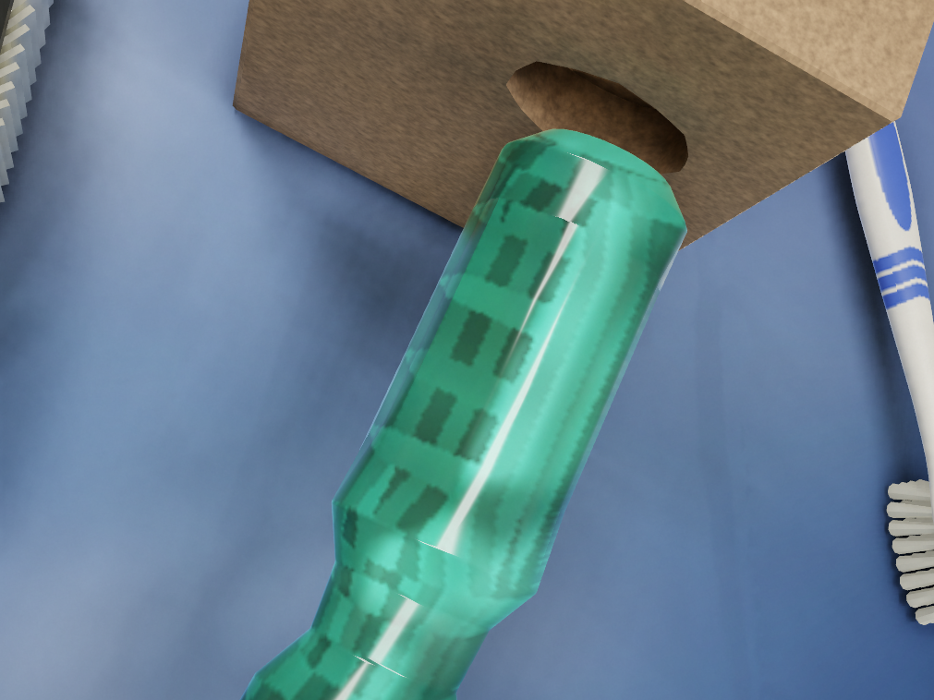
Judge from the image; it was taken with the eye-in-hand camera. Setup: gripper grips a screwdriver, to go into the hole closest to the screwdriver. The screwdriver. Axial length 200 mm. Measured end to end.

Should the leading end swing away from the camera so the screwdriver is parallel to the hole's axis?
Yes
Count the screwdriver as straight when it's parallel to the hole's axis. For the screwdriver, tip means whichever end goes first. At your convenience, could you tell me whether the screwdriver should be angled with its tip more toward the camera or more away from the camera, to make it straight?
Away
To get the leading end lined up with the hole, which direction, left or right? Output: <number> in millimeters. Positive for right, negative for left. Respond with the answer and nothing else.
-2.9
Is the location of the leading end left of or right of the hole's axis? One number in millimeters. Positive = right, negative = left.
2.9
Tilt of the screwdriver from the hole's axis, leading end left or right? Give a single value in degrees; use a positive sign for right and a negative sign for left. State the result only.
0.4
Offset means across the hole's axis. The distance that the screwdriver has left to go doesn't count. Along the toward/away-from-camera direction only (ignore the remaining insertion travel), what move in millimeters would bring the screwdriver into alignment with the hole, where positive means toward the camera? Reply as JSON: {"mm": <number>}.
{"mm": -8.1}
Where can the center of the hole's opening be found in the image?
[600, 121]
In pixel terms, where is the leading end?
[607, 162]
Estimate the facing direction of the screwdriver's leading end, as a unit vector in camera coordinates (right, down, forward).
[0.40, -0.90, 0.15]
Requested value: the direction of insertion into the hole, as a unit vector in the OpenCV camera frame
[0.39, -0.88, 0.27]
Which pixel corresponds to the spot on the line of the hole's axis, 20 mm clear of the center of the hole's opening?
[543, 251]
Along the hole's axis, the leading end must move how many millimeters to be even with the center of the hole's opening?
9.4 mm
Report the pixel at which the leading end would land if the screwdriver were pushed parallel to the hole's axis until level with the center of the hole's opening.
[633, 100]
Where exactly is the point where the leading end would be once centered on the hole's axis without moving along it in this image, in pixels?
[574, 181]
